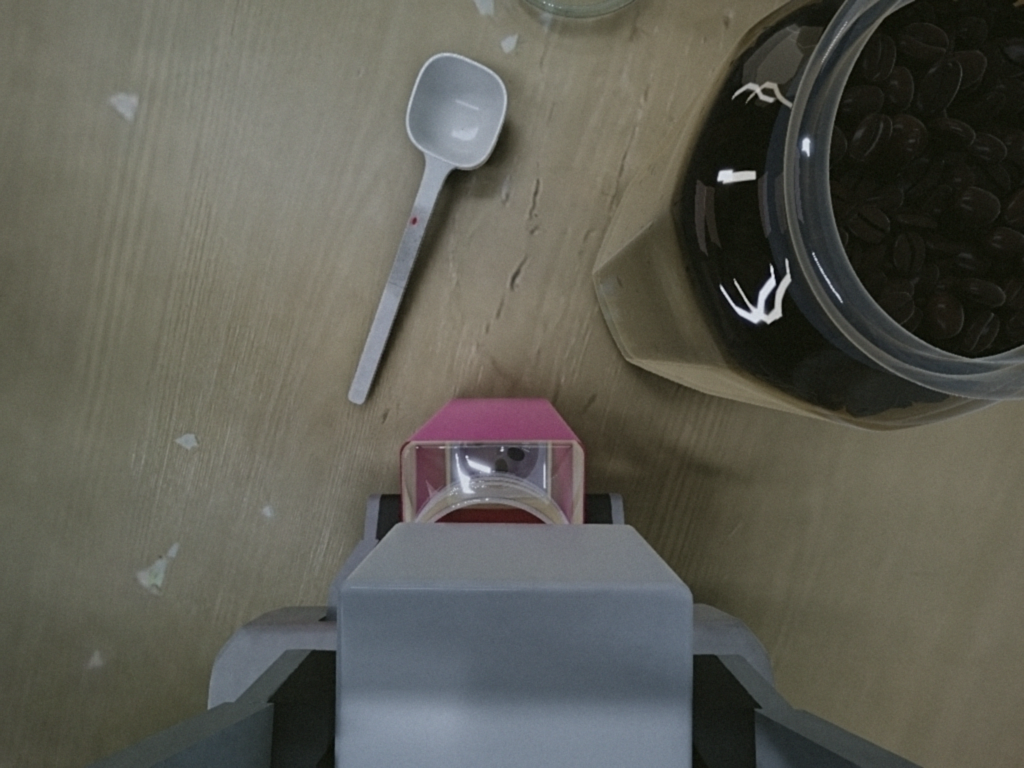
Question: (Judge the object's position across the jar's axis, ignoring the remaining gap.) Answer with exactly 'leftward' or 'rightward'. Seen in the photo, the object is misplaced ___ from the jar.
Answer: rightward
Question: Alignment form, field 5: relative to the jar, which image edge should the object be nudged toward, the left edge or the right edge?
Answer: Left edge
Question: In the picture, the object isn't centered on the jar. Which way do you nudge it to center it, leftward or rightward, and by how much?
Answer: Leftward, 5.6 mm
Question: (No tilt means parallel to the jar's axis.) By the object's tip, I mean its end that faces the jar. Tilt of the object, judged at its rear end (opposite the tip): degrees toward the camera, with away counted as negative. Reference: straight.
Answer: 5.8°
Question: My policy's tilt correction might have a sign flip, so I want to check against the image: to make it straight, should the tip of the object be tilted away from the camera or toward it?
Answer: The tip should be tilted toward the camera.
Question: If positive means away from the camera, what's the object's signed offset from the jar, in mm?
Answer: +11.4 mm
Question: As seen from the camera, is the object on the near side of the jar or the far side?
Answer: far
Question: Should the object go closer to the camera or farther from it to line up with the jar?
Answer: Closer
